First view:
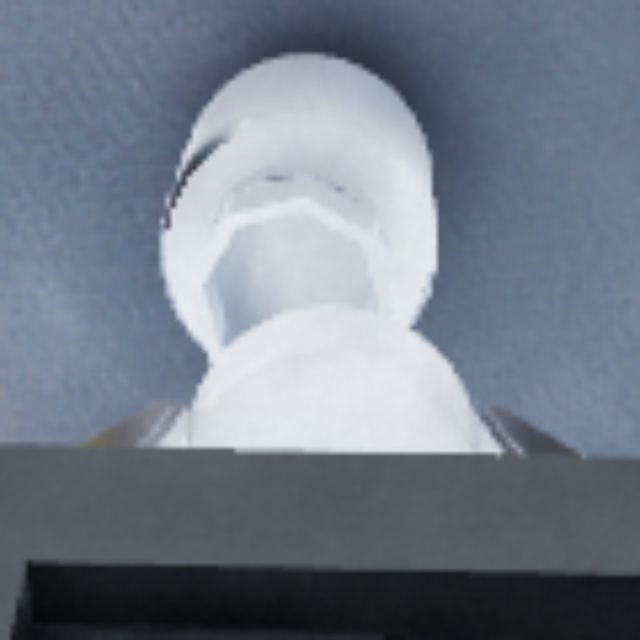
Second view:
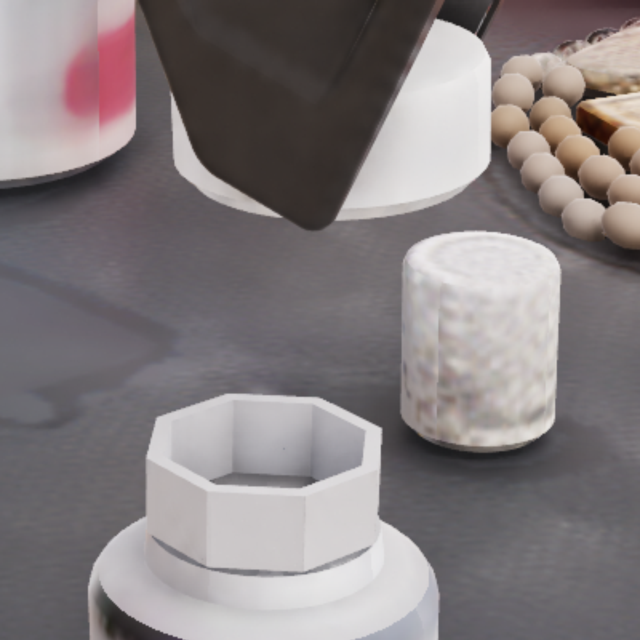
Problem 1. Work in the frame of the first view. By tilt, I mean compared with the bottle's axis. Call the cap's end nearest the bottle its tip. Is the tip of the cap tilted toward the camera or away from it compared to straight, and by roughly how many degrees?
Away from the camera, 2°

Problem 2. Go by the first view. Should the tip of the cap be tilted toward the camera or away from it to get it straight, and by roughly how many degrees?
Toward the camera, 2°

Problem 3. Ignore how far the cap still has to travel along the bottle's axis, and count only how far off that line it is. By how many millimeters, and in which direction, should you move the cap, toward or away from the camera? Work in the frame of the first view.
3.7 mm toward the camera

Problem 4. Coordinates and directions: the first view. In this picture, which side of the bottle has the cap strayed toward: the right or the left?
It has strayed toward the right.
